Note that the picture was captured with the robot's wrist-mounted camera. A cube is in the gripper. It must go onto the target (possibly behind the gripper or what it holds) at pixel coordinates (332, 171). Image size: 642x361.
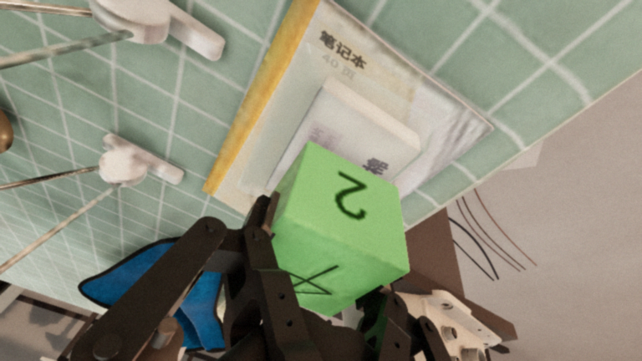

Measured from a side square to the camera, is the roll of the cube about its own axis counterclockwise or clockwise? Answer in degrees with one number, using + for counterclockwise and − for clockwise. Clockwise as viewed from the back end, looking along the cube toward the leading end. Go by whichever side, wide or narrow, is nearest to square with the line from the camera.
-24.8

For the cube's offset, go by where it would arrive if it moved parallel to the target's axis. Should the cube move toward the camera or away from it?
toward

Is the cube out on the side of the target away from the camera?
Yes

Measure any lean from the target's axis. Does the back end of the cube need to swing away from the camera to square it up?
Yes

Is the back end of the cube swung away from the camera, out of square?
No

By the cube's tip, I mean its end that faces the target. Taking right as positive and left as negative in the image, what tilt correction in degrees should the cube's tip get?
2.0°

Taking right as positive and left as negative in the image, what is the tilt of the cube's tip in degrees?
-2.0°

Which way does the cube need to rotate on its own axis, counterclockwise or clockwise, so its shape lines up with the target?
counterclockwise

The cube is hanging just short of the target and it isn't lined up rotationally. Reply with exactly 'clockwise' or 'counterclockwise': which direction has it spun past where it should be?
clockwise
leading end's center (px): (326, 196)
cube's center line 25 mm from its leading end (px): (321, 222)
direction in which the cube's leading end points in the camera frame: [0.13, -0.63, 0.77]
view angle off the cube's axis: 42.9°
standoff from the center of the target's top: 13.9 mm
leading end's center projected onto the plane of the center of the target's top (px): (329, 183)
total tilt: 5.4°
